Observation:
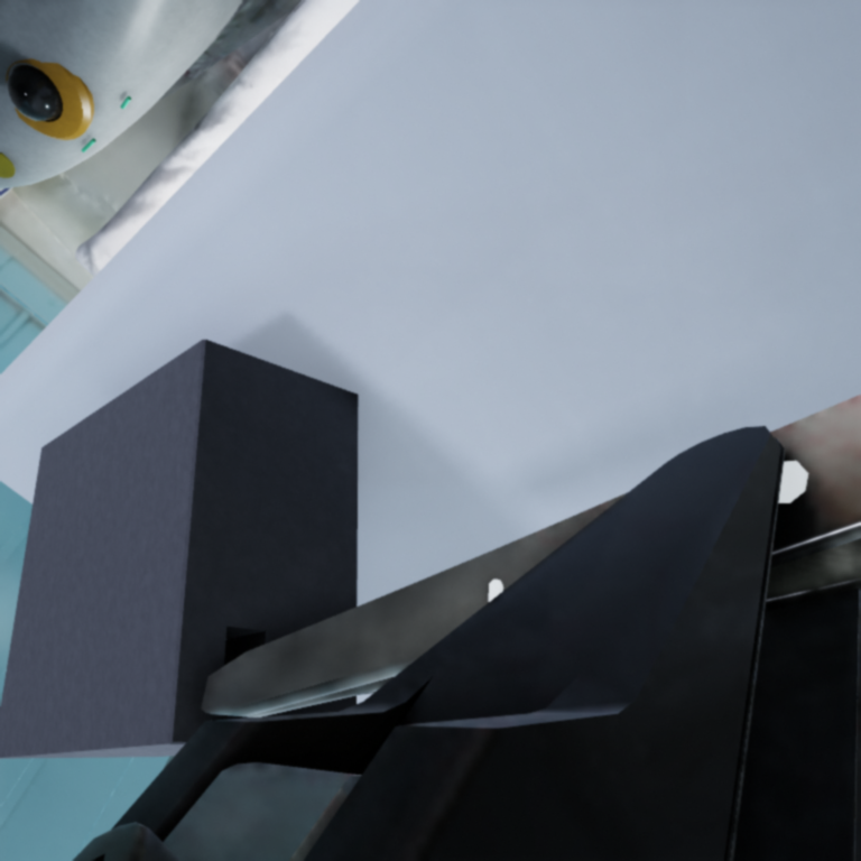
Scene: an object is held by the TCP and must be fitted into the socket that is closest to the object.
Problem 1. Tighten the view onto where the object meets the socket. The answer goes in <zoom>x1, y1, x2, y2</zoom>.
<zoom>0, 501, 360, 861</zoom>
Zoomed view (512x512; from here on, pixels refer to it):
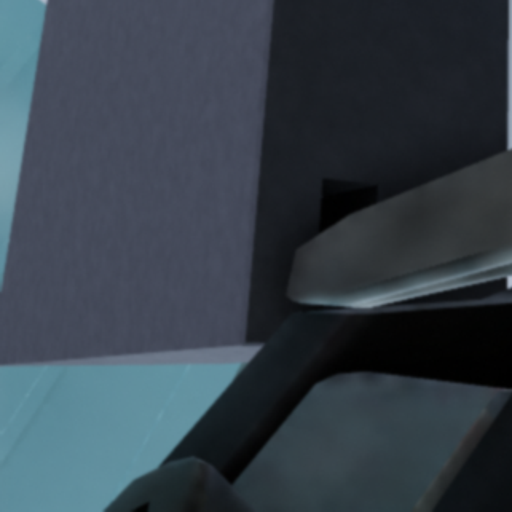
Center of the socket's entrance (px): (347, 234)
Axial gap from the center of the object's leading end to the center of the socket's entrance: 2 mm
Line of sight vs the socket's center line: 33.5°
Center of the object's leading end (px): (304, 278)
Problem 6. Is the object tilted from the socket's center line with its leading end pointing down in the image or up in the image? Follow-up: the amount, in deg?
5.2° down
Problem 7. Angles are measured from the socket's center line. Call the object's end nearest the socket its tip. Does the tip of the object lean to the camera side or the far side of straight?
It leans to the camera side, by 4.7°.
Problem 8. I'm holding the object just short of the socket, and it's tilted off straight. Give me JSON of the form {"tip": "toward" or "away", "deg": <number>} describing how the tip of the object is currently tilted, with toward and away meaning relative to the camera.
{"tip": "toward", "deg": 4.7}
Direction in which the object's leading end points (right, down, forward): [-0.74, 0.36, 0.56]
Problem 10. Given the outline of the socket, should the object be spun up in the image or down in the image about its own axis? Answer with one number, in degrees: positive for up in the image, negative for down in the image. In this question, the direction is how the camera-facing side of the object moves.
-13.8
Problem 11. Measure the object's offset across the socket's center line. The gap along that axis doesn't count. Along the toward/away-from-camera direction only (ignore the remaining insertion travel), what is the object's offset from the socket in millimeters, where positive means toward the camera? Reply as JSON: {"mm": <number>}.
{"mm": 5}
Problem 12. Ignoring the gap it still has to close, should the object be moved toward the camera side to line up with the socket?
No
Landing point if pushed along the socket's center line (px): (292, 280)
